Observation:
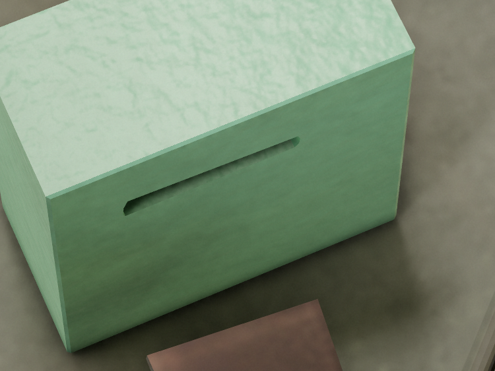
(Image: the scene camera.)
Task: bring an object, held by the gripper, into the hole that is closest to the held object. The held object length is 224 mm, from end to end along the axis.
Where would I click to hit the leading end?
(232, 327)
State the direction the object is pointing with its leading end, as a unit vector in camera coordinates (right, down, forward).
[-0.35, -0.87, 0.34]
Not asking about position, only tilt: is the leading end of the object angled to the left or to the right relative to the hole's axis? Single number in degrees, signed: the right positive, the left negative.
5
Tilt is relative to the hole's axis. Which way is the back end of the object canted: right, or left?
It's canted left.
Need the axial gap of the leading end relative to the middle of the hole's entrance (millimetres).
27 mm
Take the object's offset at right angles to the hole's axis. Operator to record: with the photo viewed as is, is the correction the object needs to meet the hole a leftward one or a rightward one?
Rightward
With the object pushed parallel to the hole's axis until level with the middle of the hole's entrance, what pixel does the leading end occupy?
(168, 191)
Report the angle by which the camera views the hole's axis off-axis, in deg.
68°
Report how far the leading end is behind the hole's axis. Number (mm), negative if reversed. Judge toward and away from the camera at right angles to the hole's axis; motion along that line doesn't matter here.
-1
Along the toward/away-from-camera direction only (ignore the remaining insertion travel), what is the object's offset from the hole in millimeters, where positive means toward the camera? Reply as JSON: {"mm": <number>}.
{"mm": 1}
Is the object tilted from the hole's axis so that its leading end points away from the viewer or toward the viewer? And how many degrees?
Toward, 3°
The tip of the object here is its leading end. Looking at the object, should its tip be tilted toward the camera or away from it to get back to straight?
away
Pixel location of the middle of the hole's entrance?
(212, 174)
